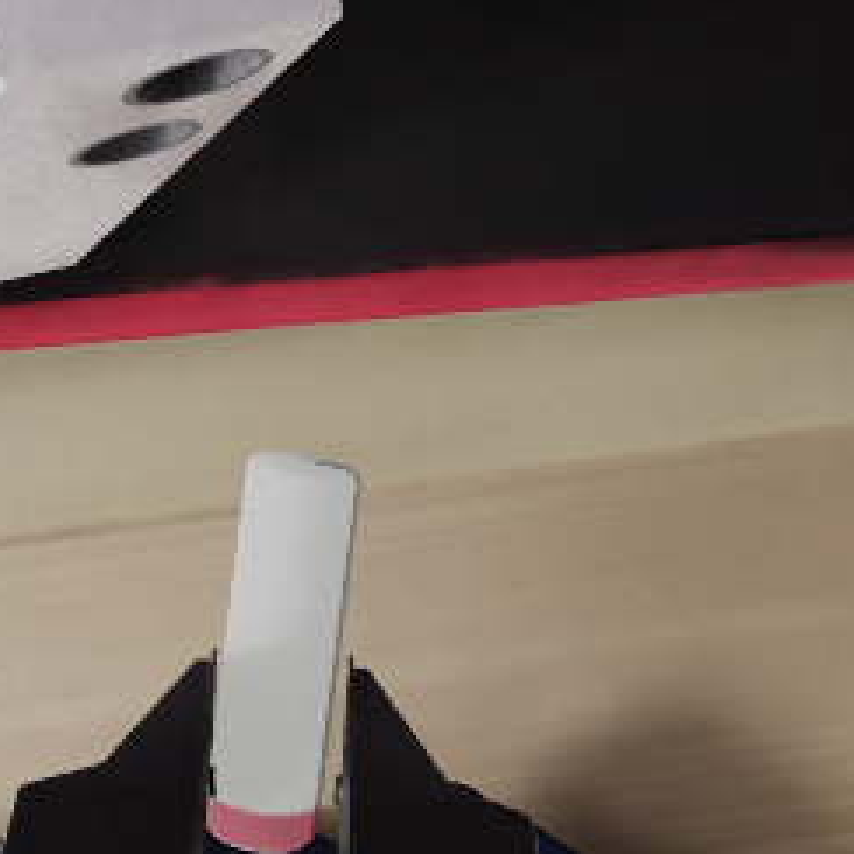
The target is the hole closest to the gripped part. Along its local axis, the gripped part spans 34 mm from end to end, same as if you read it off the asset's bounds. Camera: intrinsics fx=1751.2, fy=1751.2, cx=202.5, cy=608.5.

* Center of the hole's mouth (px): (198, 78)
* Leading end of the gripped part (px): (305, 454)
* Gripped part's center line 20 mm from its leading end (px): (277, 684)
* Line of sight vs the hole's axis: 77°
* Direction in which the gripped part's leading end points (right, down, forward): [0.12, -0.99, -0.10]
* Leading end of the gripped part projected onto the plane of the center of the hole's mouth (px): (204, 77)
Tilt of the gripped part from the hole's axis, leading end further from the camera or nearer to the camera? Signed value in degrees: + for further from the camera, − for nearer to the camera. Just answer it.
0
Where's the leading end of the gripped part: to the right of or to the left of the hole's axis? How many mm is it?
Right, 0.6 mm
